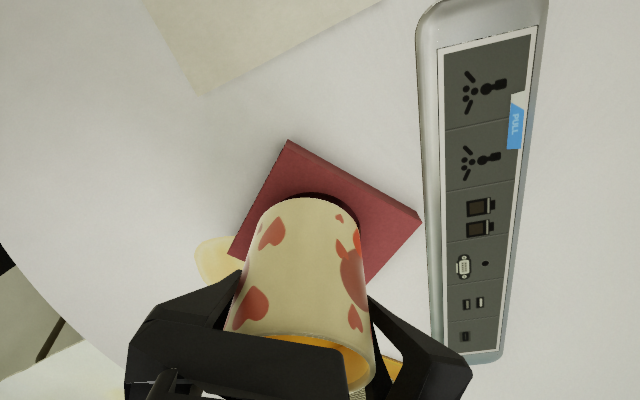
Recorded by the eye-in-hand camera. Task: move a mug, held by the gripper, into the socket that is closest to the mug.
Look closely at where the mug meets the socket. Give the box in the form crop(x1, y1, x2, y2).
crop(140, 100, 440, 400)
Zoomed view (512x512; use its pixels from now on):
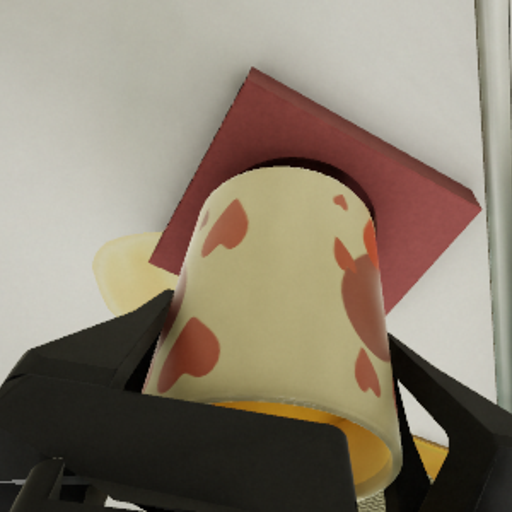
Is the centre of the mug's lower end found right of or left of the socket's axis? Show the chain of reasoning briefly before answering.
Leading end at (286, 232), socket at (294, 230)
Gap along the axis ≈ 13.2 mm
Pushed straight in, it lands at (288, 216)
Its miss has a component of 7.6 px left
Scale that way ≈ 2.04 px/mm
Offset = 7.6 / 2.04 = 3.7 mm
Answer: left
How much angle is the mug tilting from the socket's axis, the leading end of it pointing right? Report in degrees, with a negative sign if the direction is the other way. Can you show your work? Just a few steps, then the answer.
Leading end at (286, 232)
50 mm back along its center line: (277, 326)
If it were straight, that would be at (278, 311)
The difference has a component of 0.0 px left
At about 2.68 px/mm, that's 0.0 / 2.68 = 0.0 mm
Its rear end leans asin(0.0 / 50) = 0° that way
Answer: 0
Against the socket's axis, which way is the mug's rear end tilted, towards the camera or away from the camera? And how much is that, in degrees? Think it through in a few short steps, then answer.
If it were straight, the mug would be seen about 35° from end-on
It's seen about 46° from end-on
Its rear end leans 46 - 35 = 11° away from the camera, so its leading end points towards the camera
Answer: away, 11°
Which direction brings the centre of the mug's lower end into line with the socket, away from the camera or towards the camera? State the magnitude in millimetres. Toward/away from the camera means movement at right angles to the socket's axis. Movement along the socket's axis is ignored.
away, 8.2 mm
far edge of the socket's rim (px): (288, 293)
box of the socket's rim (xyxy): [212, 157, 376, 293]
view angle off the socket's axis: 35°
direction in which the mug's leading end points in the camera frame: [0.03, -0.62, 0.79]
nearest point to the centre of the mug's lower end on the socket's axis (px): (293, 247)
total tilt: 10°
